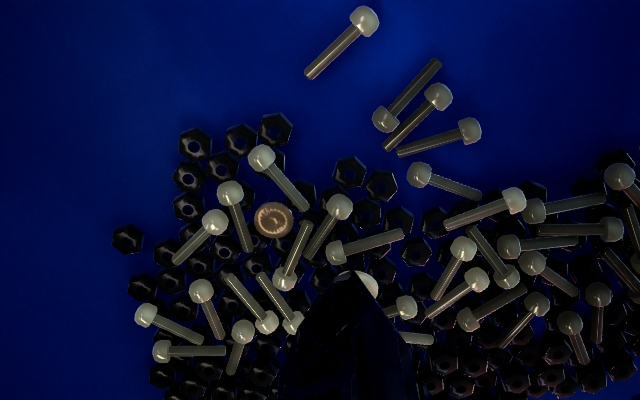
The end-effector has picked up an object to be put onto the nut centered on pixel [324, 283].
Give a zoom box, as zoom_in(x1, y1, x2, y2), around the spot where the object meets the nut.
zoom_in(240, 180, 410, 350)
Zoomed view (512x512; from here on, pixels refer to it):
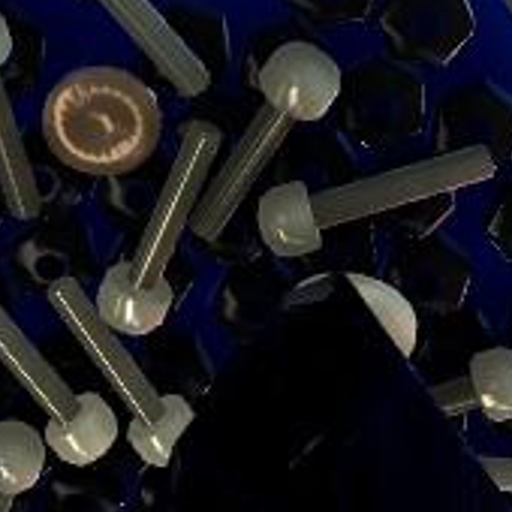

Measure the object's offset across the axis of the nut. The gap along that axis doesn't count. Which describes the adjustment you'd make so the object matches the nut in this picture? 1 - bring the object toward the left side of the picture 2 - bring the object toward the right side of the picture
1

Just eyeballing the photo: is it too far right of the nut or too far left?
It's too far right.

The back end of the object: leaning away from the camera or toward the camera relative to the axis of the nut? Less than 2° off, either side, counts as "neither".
away

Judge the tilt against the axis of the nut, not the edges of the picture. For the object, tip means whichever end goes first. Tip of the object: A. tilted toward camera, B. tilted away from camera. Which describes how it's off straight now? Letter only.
A

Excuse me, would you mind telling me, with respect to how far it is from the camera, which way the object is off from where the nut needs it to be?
Too near the camera

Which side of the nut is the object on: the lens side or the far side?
the lens side

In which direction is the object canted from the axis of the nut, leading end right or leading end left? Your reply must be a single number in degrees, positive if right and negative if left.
11

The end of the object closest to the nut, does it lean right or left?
It leans right.

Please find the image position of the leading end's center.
(350, 317)

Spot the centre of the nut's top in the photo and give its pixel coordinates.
(255, 310)

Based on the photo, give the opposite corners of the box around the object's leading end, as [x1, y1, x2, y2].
[286, 272, 416, 360]

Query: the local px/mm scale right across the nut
11.1

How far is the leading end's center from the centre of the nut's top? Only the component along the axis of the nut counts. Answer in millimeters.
3.6 mm

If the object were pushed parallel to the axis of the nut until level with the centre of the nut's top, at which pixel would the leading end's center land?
(348, 293)
